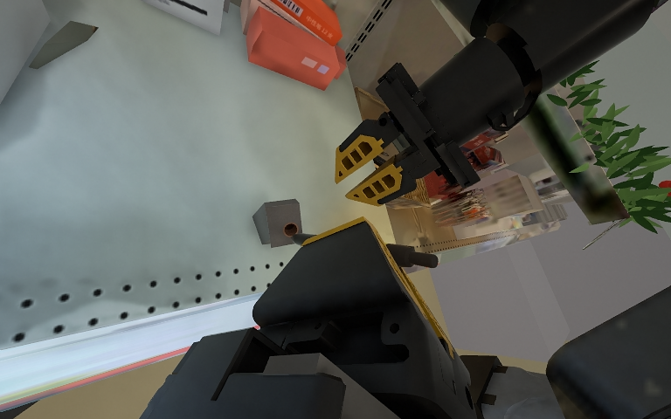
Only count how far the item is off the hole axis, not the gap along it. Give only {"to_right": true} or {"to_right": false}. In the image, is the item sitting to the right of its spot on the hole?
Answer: {"to_right": false}
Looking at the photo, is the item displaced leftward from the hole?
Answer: Yes
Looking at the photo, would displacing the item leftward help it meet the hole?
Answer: No
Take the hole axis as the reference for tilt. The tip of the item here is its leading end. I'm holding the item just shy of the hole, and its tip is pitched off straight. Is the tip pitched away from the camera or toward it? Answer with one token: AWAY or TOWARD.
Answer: AWAY
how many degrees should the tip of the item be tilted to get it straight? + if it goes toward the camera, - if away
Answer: +7°
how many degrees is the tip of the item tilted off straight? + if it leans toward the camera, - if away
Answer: -7°
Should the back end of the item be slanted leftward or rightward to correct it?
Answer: It should be slanted leftward.
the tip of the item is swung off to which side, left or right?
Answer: left
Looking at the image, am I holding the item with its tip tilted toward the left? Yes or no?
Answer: Yes
